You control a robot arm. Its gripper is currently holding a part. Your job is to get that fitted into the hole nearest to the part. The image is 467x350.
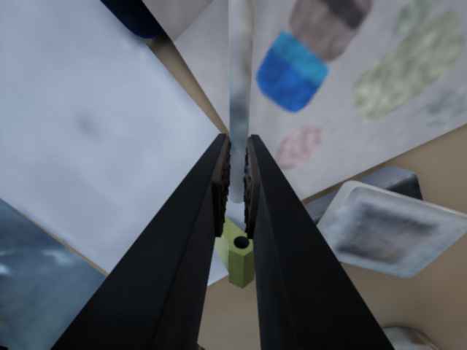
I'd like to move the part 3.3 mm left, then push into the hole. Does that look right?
Not yet. That move goes the wrong way. Shift the part 3.3 mm right. Then push it straight in.
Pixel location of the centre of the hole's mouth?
(241, 242)
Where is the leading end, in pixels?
(237, 200)
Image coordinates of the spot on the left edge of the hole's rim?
(233, 241)
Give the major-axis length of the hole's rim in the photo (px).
15 px
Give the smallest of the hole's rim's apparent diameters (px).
12 px
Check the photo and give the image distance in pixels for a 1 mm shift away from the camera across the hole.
1.1
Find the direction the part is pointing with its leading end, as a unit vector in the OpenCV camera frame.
[-0.01, 0.92, 0.39]
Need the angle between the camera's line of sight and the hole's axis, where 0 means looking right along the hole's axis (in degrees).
43°
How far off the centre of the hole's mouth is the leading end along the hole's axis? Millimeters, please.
34.7 mm
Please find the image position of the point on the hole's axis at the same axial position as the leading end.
(242, 200)
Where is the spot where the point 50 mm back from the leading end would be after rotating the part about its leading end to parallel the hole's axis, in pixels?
(238, 115)
